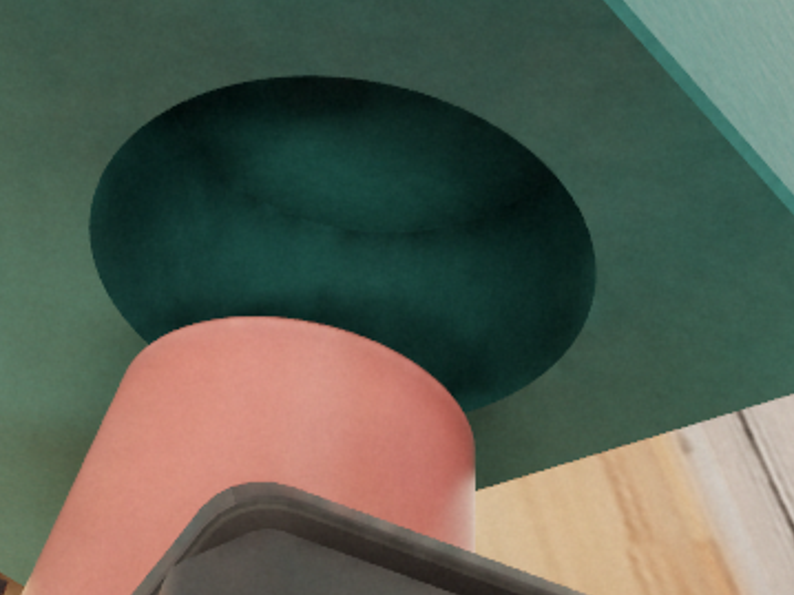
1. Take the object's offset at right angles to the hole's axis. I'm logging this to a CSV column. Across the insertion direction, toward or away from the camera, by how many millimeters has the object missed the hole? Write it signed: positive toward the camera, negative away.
-13.3
